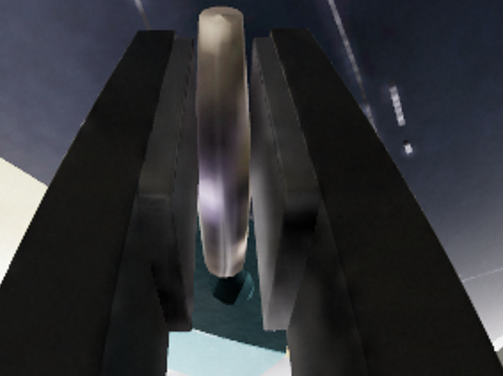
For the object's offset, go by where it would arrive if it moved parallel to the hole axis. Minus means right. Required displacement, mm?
-4 mm

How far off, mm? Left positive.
4 mm

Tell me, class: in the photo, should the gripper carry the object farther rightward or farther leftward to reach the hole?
It should carry it farther rightward.

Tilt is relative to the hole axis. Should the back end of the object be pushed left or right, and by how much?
Right, 9°

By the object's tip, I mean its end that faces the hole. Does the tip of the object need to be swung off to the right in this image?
No.

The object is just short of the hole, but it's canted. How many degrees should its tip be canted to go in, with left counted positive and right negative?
+9°
